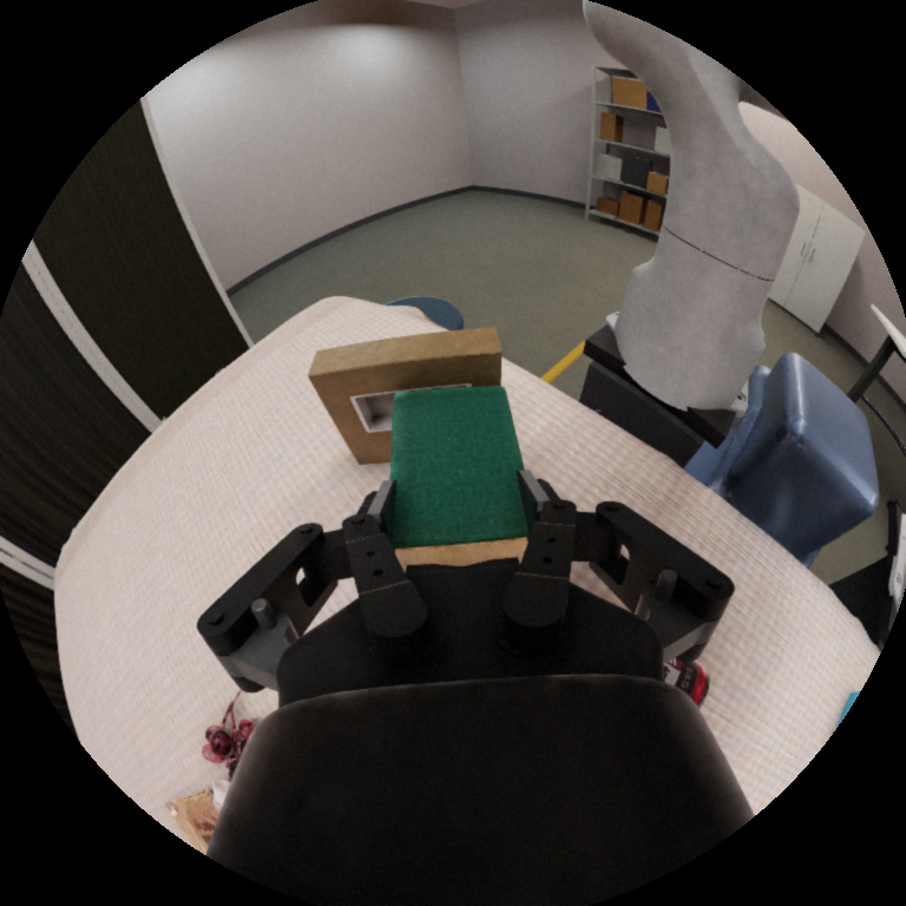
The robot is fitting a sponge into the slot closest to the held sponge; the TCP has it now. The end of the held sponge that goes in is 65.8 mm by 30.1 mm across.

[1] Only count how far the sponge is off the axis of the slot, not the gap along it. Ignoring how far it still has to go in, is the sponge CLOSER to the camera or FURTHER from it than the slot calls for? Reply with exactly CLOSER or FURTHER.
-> CLOSER
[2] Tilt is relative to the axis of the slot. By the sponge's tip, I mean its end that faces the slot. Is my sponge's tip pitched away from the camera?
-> Yes.
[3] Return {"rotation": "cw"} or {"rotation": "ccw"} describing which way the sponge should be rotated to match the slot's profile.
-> {"rotation": "ccw"}
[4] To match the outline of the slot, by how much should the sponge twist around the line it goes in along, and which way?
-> Anticlockwise, 3°.
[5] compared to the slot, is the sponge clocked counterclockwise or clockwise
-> clockwise
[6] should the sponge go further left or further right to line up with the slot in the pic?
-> further left
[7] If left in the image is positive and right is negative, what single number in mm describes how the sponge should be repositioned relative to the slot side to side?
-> +23.1 mm
